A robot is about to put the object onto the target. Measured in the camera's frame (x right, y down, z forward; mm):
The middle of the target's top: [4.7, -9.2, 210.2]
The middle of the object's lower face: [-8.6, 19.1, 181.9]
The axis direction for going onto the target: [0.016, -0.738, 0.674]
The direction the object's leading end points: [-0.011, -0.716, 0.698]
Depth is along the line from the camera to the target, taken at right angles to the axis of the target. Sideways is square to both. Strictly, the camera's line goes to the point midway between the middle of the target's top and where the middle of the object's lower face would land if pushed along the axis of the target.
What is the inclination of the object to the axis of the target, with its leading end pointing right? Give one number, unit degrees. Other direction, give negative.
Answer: -1

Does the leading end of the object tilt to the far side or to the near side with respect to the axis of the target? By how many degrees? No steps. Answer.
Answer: 2° to the far side

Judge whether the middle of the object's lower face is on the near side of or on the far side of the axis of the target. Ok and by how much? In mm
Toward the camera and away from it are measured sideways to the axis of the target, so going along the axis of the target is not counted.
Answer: 1.5 mm to the near side

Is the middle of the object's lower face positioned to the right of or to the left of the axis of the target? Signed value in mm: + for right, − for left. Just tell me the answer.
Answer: -12.8
